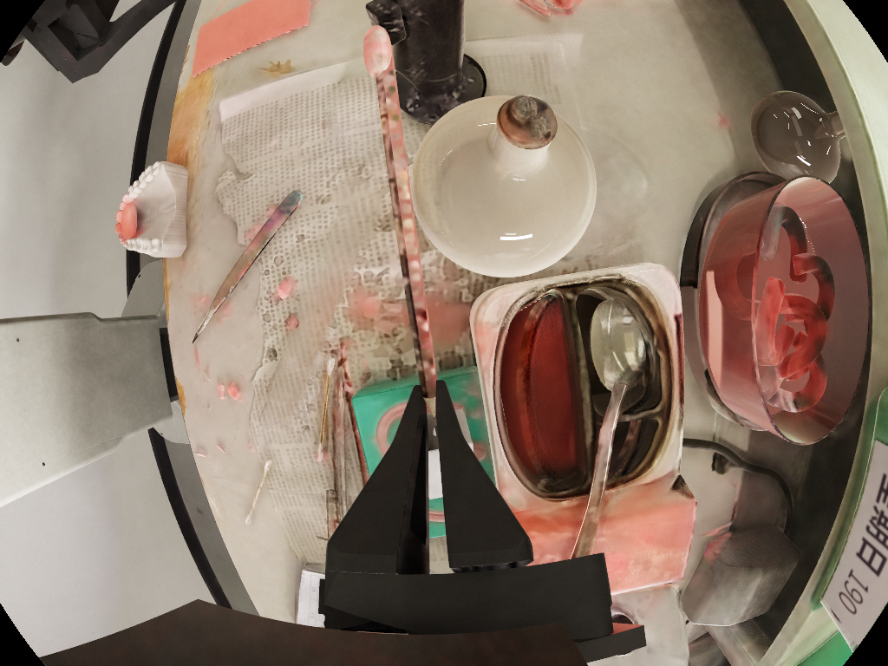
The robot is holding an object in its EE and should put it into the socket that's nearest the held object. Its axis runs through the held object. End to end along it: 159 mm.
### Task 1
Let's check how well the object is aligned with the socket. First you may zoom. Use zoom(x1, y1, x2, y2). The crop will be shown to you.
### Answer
zoom(380, 370, 480, 470)
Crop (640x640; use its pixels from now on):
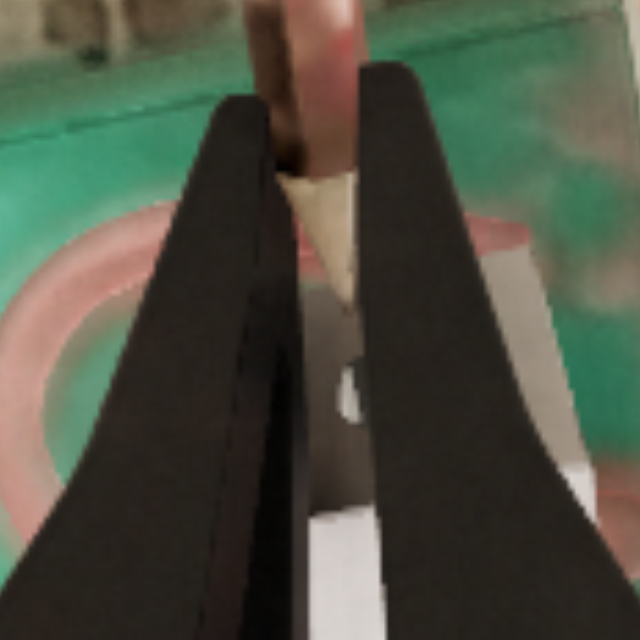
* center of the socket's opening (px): [401, 388]
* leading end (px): [350, 312]
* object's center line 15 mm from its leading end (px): [317, 108]
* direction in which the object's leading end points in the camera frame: [0.13, 0.95, 0.30]
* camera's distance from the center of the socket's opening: 15.6 cm
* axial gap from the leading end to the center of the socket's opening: 8 mm
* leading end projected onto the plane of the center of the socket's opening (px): [368, 394]
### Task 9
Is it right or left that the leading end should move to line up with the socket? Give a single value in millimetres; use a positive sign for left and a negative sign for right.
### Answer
-2
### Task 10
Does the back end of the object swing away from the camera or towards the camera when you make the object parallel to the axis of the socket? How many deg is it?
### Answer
towards, 16°
